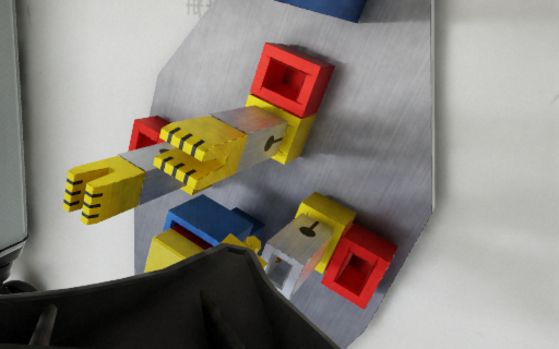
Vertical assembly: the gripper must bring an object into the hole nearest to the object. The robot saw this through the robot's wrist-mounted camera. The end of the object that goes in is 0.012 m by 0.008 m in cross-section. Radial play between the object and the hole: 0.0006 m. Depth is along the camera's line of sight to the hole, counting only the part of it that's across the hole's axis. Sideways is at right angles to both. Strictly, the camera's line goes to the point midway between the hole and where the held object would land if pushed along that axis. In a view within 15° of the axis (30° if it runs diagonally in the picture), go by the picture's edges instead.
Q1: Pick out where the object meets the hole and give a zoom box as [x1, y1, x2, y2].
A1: [170, 140, 320, 290]
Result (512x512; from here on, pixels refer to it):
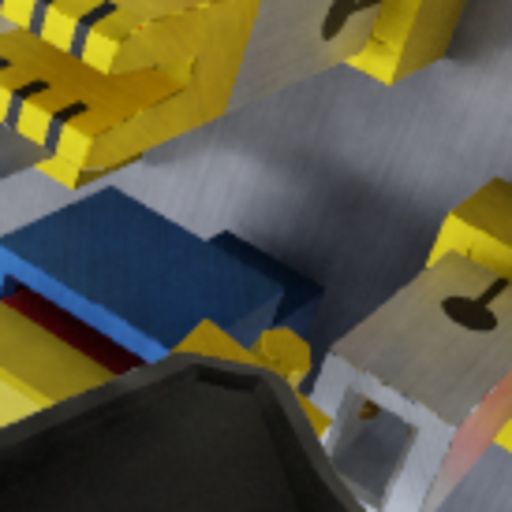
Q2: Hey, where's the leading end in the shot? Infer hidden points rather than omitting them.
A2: (275, 365)
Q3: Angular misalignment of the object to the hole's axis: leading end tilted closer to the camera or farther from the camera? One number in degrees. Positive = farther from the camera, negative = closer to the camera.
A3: 8
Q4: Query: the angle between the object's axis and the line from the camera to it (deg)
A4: 31
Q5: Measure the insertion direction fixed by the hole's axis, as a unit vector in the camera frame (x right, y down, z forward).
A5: [0.44, -0.24, 0.87]
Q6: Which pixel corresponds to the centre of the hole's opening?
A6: (365, 449)
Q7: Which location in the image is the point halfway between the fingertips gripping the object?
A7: (102, 462)
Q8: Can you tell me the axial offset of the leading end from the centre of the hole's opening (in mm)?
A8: 3.5
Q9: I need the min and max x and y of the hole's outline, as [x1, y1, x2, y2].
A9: [317, 390, 415, 509]
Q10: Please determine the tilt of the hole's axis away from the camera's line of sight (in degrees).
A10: 38
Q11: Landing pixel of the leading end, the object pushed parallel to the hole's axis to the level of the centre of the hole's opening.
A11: (287, 355)
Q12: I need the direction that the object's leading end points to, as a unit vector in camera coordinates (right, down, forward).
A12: [0.27, -0.24, 0.93]
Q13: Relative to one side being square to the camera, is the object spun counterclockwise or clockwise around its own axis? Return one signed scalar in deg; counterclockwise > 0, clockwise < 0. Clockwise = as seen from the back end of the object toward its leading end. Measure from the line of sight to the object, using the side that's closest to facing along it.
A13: 2
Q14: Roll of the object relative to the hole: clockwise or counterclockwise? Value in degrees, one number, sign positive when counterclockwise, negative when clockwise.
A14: -14
